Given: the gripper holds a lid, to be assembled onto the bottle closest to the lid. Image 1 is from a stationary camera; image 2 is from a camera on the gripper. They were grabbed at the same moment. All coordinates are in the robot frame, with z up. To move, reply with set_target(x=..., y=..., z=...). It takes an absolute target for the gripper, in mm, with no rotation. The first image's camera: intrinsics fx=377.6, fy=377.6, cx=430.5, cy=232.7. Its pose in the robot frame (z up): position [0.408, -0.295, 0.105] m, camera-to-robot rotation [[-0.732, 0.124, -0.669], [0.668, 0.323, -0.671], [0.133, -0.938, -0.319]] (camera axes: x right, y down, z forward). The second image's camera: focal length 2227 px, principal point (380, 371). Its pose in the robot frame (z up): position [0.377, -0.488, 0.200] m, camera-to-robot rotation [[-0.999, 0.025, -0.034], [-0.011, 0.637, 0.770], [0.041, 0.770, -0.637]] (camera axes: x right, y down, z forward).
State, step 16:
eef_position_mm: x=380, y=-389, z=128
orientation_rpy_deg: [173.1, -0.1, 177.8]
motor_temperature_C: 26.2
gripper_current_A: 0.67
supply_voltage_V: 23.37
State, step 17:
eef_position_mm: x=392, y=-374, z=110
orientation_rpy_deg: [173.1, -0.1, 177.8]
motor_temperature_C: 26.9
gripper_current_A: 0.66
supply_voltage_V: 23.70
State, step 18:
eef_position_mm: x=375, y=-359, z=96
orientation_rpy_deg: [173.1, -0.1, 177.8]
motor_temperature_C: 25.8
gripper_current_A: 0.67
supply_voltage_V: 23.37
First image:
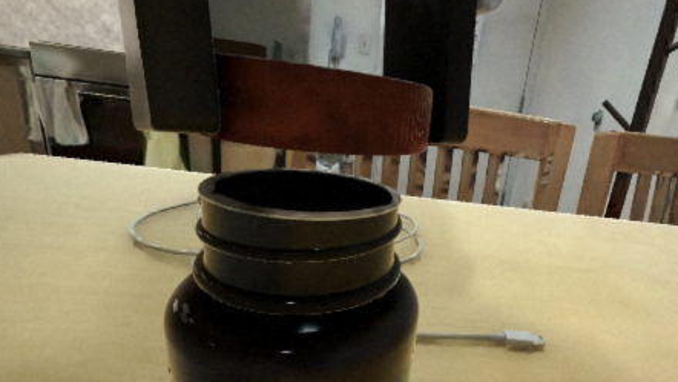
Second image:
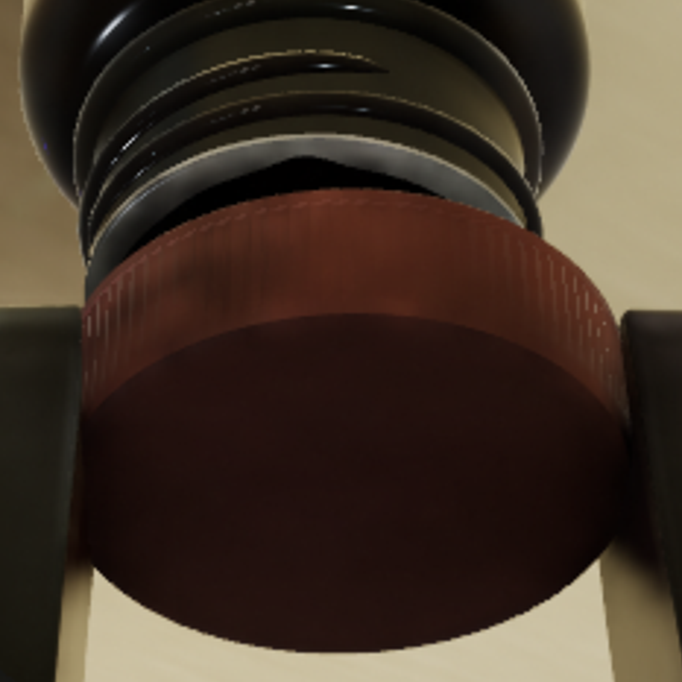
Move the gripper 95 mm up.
set_target(x=375, y=-359, z=191)

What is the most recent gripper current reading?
0.67 A

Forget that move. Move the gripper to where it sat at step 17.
set_target(x=392, y=-374, z=110)
